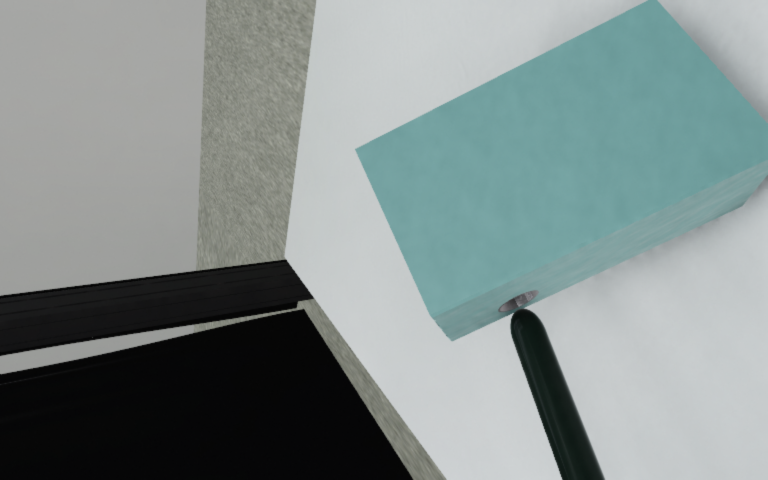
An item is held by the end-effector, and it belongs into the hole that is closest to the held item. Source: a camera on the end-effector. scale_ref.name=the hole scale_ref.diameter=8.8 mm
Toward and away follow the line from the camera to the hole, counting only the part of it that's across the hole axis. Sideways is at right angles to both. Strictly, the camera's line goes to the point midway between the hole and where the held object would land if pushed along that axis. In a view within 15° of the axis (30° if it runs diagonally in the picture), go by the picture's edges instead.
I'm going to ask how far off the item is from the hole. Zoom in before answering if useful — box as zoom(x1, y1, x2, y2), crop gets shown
zoom(450, 280, 600, 430)
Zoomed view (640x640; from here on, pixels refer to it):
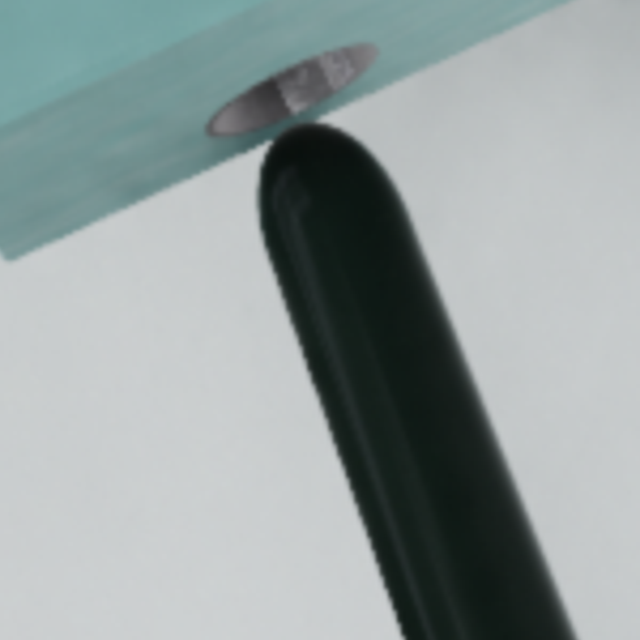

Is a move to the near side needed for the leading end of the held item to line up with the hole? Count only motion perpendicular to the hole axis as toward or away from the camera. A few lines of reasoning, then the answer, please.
Leading end at [297, 127], hole at [292, 91]
Gap along the axis ≈ 0.6 mm
Pushed straight in, it lands at [292, 117]
Its miss has a component of 22.7 px to the far side
Scale that way ≈ 4.54 px/mm
Offset = 22.7 / 4.54 = 5.0 mm
Answer: Yes

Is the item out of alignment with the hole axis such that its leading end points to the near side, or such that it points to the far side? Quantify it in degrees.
12° to the far side

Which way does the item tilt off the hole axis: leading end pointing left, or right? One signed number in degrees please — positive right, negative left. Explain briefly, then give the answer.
Leading end at [297, 127]
20 mm back along its center line: [432, 485]
If it were straight, that would be at [486, 482]
The difference has a component of 47.9 px left
At about 20.63 px/mm, that's 47.9 / 20.63 = 2.3 mm
Its rear end leans asin(2.3 / 20) = 7° that way, so its leading end points right
Answer: 7
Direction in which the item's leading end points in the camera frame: [-0.19, -0.79, 0.58]
